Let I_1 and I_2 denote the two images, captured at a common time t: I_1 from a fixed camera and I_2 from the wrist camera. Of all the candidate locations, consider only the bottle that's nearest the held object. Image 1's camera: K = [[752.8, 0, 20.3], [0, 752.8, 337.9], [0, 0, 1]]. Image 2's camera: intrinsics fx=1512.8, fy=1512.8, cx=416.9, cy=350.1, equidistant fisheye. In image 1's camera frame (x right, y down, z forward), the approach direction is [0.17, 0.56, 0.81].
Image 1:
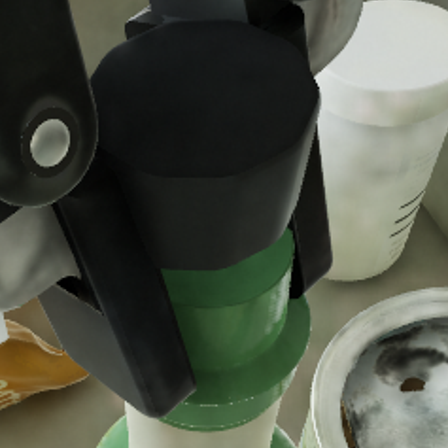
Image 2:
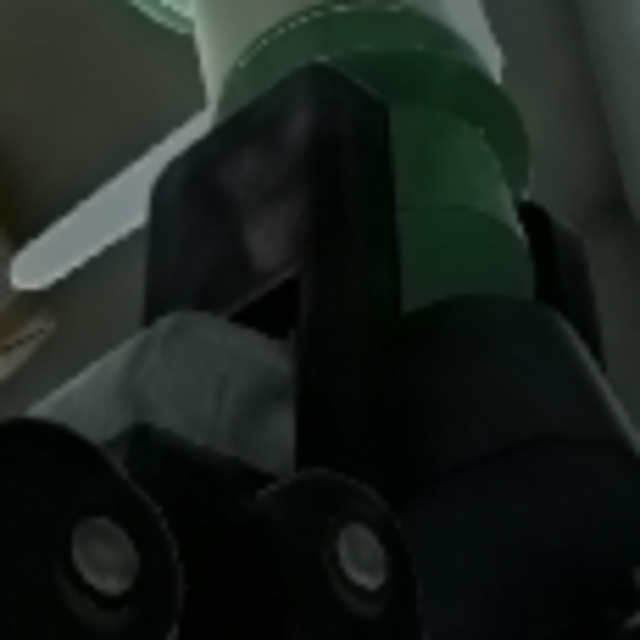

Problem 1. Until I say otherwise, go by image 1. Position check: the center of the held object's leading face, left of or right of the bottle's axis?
Left

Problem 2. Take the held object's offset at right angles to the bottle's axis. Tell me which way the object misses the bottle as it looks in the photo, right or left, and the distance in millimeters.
Left, 2 millimeters

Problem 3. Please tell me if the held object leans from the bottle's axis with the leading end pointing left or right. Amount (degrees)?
1.2° left

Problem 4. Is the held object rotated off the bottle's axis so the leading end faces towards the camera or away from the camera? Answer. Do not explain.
Away

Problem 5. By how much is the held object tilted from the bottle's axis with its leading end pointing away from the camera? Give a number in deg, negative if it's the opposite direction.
+3.8
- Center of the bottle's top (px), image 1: (208, 242)
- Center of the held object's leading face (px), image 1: (191, 192)
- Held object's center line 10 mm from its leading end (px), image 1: (194, 126)
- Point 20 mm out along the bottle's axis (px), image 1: (215, 110)
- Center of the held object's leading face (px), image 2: (448, 409)
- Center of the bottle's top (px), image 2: (413, 307)
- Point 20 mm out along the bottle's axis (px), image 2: (475, 497)
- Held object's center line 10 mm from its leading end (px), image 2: (491, 505)
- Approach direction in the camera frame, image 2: [-0.22, -0.67, 0.71]
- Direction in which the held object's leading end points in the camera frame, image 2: [-0.28, -0.65, 0.71]
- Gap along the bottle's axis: 0.9 cm
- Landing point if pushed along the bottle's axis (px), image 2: (421, 326)
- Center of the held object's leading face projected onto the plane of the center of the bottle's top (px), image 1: (190, 246)
